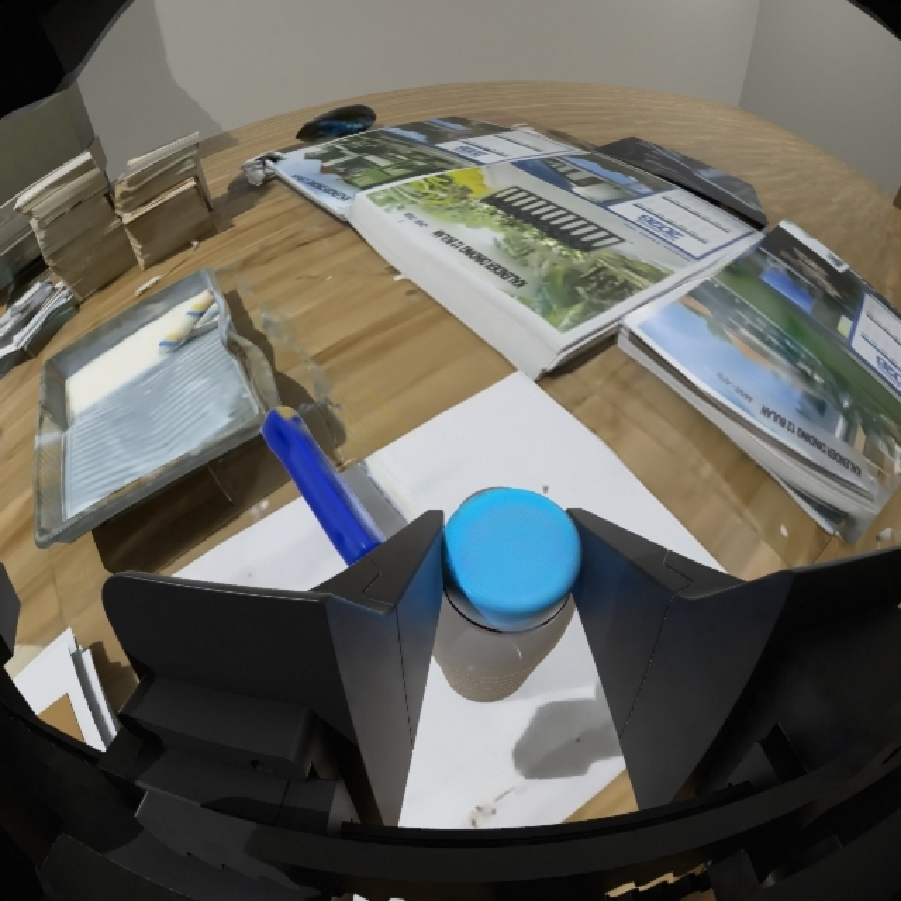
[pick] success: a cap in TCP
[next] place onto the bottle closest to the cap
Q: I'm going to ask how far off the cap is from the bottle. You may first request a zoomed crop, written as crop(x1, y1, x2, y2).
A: crop(310, 430, 620, 740)
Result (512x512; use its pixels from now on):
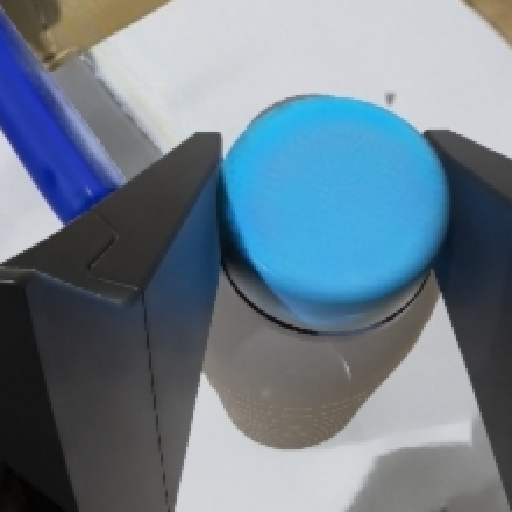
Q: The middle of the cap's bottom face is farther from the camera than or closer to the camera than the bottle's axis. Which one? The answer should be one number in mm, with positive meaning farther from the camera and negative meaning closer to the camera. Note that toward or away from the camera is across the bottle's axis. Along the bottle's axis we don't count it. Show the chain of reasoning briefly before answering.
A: Lower end at (324, 240), bottle at (316, 162)
Gap along the axis ≈ 4.7 mm
Pushed straight on, it lands at (321, 249)
Its miss has a component of 83.4 px closer to the camera
Scale that way ≈ 5.9 px/mm
Offset = 83.4 / 5.9 = 14.1 mm
So: -14.1
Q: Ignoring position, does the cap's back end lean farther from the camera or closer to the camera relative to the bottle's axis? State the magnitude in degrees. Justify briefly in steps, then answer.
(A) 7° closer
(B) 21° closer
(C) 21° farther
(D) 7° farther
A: Lower end at (324, 240)
10 mm back along its center line: (332, 210)
If it were straight, that would be at (332, 218)
The difference has a component of 8.3 px farther from the camera
At about 6.89 px/mm, that's 8.3 / 6.89 = 1.2 mm
Its back end leans asin(1.2 / 10) = 7° that way, so its lower end points closer to the camera
So: D
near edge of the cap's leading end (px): (297, 340)
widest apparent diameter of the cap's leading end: 216 px
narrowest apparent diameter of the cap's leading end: 191 px
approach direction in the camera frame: [0.01, 0.56, 0.83]
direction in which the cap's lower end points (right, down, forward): [0.00, 0.66, 0.75]
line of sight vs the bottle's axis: 24°
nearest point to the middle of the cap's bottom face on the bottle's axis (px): (319, 150)
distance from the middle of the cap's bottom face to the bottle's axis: 14.8 mm
